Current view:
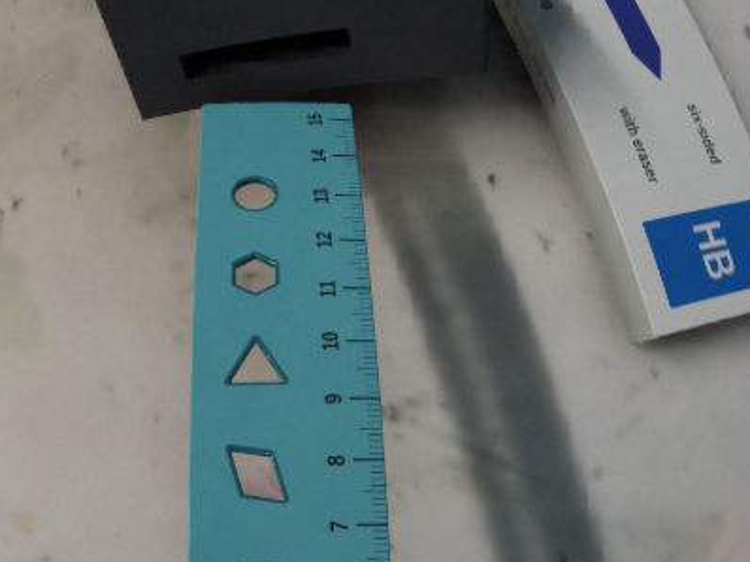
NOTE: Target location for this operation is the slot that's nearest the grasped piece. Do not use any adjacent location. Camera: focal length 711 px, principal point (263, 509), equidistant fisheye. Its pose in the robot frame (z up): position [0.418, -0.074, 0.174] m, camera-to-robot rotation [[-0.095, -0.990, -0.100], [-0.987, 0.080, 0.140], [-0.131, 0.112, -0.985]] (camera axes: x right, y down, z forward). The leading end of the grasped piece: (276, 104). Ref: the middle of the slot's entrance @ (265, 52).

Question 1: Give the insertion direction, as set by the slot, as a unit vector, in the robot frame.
[0.86, 0.00, -0.51]

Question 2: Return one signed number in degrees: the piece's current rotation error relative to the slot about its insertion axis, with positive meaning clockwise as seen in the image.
11

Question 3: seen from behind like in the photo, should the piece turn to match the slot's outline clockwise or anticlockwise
anticlockwise

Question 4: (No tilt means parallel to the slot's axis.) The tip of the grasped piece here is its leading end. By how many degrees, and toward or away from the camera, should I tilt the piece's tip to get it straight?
10 degrees, away from the camera.

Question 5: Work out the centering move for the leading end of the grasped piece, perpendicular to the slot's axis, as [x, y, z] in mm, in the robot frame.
[4.2, 0.8, 7.2]

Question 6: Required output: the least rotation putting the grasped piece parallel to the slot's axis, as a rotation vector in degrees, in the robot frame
[1, 10, 2]

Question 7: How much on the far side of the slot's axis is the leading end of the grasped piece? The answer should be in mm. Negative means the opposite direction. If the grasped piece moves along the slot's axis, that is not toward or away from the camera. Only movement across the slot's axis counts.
8.2

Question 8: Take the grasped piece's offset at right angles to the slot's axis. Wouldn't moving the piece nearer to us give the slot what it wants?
Yes

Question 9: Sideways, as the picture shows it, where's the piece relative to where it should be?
Too far right

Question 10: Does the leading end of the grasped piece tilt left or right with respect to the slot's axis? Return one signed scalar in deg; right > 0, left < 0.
1

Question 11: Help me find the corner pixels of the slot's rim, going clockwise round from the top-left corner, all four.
(178, 55), (349, 27), (352, 53), (186, 80)

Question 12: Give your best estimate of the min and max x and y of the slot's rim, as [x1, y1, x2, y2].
[178, 27, 352, 80]

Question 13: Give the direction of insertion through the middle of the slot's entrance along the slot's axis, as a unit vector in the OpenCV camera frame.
[-0.01, -0.91, 0.42]

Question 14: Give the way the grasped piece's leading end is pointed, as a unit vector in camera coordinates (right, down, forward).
[-0.01, -0.97, 0.25]

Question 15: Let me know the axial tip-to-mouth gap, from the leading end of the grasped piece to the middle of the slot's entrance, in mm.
7.8 mm

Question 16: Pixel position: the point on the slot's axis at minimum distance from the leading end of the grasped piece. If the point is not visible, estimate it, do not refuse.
(266, 71)

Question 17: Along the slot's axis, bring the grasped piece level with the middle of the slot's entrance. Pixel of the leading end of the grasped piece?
(275, 85)

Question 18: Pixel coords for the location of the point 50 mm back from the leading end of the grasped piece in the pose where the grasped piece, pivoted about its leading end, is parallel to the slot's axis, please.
(285, 282)
